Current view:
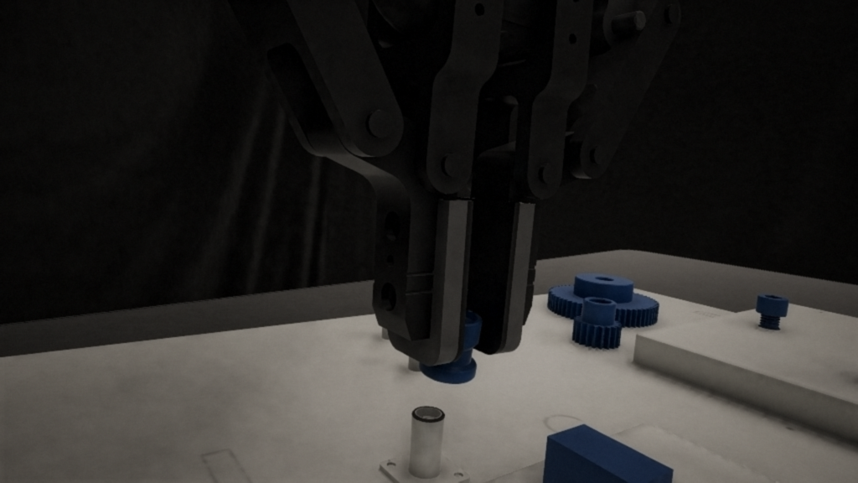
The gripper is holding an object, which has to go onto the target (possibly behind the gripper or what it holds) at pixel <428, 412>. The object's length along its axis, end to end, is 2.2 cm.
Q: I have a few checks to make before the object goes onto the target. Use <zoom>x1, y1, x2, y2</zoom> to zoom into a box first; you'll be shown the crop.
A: <zoom>380, 340, 490, 450</zoom>
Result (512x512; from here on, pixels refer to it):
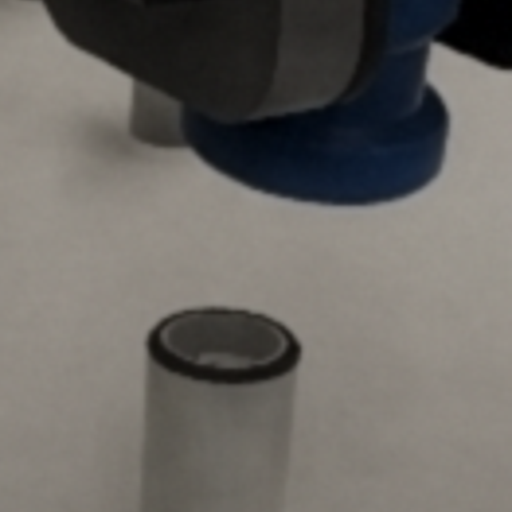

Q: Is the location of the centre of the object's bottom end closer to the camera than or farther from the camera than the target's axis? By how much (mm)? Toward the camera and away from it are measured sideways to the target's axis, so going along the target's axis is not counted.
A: Closer, 0.2 mm

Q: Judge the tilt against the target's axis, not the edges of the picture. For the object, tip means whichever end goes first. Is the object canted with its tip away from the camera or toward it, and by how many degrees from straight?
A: Tip away from the camera, 4°

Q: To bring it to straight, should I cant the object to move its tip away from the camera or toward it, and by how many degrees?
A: Tip toward the camera, 4°

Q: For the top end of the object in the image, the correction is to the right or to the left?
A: left

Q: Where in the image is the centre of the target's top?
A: (223, 338)

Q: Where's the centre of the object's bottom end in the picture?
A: (310, 147)

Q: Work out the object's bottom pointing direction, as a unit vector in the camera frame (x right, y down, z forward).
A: [-0.13, 0.97, 0.20]

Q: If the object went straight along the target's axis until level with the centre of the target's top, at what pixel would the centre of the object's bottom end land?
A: (295, 345)

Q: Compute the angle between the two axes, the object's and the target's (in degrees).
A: 6°
